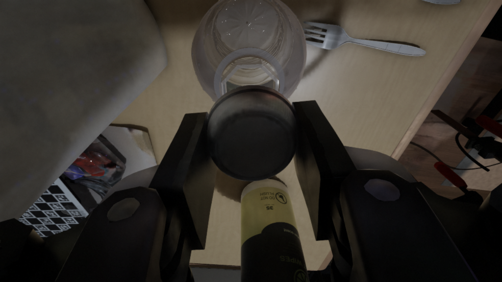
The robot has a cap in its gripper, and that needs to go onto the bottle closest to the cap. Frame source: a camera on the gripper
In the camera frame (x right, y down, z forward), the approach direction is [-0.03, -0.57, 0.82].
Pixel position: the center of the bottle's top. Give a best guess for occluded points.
(250, 93)
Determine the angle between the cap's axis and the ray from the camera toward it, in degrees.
29.9
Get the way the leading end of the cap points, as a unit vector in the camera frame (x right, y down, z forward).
[-0.04, -0.54, 0.84]
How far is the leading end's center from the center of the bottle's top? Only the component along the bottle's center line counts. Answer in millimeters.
24.4 mm
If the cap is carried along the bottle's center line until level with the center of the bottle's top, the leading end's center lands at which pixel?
(249, 98)
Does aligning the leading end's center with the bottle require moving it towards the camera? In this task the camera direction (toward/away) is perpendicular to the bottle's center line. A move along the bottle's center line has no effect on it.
Yes
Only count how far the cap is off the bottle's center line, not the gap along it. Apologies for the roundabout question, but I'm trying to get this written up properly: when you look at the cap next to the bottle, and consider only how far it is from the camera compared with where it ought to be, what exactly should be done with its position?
Move it closer to the camera
